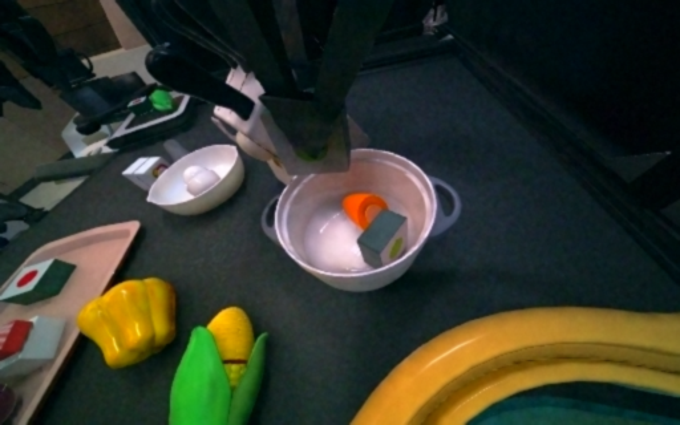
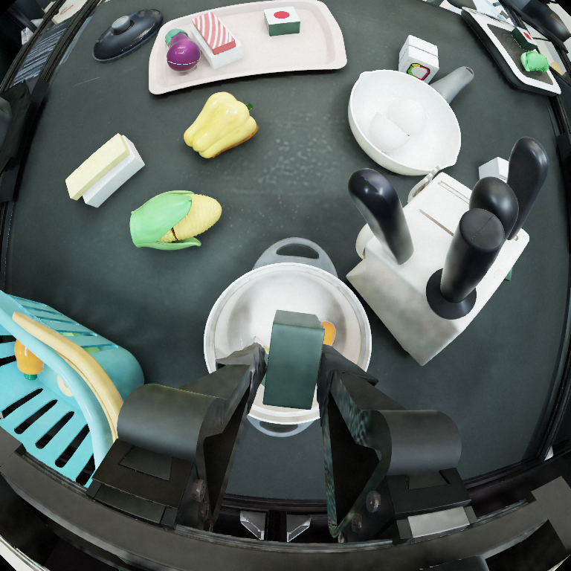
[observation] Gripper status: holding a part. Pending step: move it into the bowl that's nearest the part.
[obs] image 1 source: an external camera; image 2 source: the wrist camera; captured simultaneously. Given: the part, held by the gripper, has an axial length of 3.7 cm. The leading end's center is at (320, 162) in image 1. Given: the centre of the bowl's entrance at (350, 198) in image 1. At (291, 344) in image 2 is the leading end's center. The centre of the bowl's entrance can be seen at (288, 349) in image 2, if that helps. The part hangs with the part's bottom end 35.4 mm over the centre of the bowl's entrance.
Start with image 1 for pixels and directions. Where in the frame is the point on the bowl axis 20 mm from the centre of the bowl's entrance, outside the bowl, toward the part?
(345, 178)

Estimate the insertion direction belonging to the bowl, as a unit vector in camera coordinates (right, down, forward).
[0.19, 0.60, 0.78]

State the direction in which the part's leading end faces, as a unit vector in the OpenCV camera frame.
[0.16, 0.59, 0.79]

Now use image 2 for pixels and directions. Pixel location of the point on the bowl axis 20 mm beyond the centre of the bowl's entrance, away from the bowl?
(288, 358)

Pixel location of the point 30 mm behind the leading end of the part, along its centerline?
(292, 364)

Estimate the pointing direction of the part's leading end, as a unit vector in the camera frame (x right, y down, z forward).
[0.01, -0.06, 1.00]

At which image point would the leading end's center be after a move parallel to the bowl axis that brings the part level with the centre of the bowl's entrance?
(290, 331)

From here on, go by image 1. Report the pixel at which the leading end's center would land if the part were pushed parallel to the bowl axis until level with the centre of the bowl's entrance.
(333, 199)

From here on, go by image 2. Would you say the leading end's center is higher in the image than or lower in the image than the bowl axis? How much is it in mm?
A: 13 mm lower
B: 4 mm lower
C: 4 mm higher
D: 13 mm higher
D

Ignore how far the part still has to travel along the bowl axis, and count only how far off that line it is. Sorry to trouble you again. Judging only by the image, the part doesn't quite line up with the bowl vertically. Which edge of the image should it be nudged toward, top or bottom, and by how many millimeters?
Bottom, 13 mm

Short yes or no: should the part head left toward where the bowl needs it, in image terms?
Yes

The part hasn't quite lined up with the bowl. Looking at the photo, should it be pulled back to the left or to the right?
It should be pulled back to the left.
